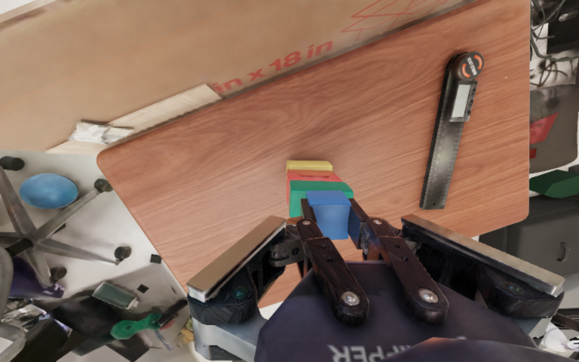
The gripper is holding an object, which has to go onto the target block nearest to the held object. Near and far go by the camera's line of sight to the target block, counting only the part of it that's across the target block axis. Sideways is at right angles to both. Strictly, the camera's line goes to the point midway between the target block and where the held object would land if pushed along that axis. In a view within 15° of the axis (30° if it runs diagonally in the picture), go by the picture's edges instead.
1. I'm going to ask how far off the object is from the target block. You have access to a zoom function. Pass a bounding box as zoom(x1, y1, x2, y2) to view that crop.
zoom(260, 110, 400, 250)
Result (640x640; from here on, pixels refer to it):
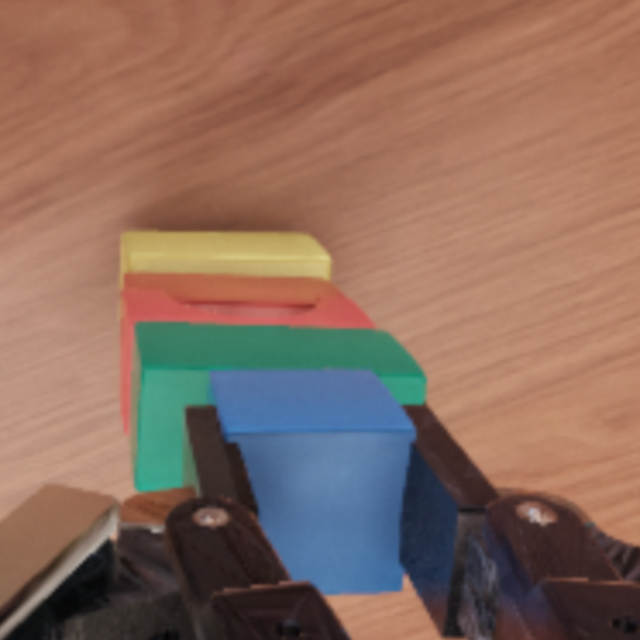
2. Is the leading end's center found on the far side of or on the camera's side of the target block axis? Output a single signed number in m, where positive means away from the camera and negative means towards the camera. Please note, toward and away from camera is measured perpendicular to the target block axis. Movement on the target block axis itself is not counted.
-0.0080
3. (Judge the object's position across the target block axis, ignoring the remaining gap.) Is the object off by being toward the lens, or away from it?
Toward the lens, 8.0 mm.
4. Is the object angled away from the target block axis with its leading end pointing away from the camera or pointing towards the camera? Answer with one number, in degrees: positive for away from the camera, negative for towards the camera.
2
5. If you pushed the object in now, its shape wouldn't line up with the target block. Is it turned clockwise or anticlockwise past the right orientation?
It's turned anticlockwise past it.
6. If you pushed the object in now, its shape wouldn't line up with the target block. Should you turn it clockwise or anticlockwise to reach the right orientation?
Turn it clockwise.
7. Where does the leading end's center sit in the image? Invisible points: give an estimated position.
[286, 441]
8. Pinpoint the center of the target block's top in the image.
[280, 434]
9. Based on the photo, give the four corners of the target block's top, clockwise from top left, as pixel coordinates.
[140, 365], [431, 372], [411, 500], [133, 495]
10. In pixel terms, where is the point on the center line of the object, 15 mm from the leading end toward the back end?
[302, 477]
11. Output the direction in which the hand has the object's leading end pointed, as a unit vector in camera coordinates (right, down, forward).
[-0.03, -0.29, 0.96]
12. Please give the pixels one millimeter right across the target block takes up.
4.9
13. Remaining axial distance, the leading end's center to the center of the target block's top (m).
0.0190 m
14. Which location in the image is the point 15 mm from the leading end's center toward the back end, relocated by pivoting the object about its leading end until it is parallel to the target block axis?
[304, 479]
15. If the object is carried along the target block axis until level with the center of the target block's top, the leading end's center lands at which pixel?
[267, 401]
